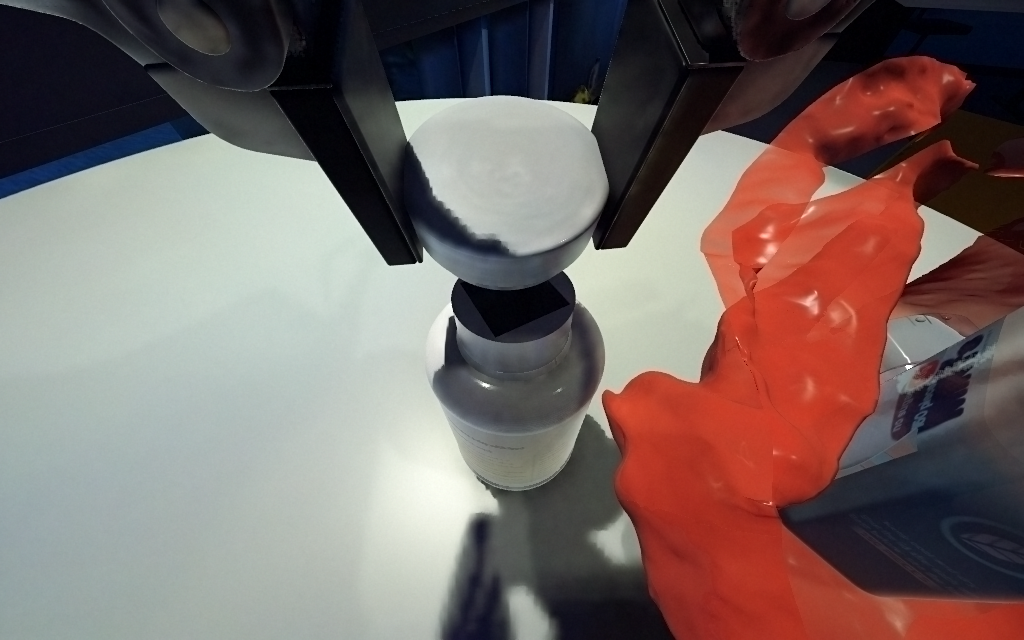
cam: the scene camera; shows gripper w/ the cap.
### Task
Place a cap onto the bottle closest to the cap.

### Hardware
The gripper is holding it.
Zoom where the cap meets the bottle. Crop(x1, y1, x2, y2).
crop(370, 60, 740, 430)
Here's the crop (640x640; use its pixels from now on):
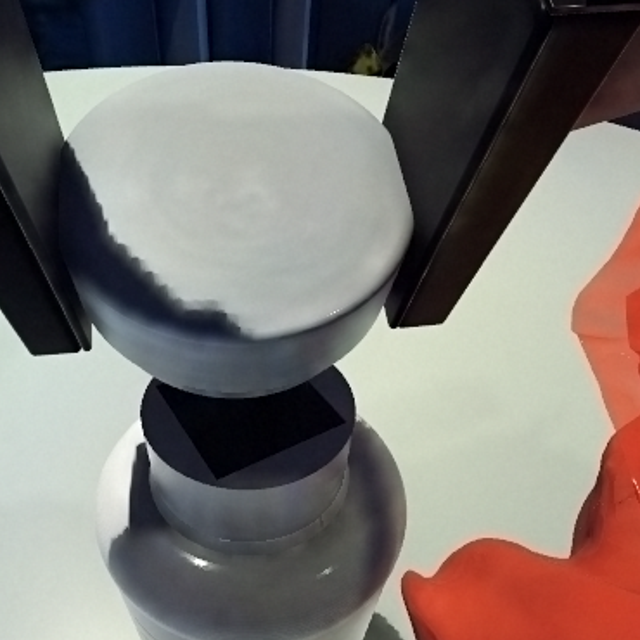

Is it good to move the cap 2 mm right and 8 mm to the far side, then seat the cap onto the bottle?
No. That move goes the wrong way. Swing the cap's back end 2 degrees left and 19 degrees to the far side, pivoting on its bottom. Move the cap 2 mm right and 8 mm to the near side. Then slide it straight on.
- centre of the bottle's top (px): (247, 402)
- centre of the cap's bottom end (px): (232, 277)
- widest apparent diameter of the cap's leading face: 270 px
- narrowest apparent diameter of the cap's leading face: 221 px
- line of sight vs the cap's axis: 39 degrees
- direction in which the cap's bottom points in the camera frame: [-0.03, 0.36, 0.93]
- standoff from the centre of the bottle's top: 16 mm
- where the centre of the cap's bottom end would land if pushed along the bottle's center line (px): (236, 369)
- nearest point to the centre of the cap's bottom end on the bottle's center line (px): (245, 310)
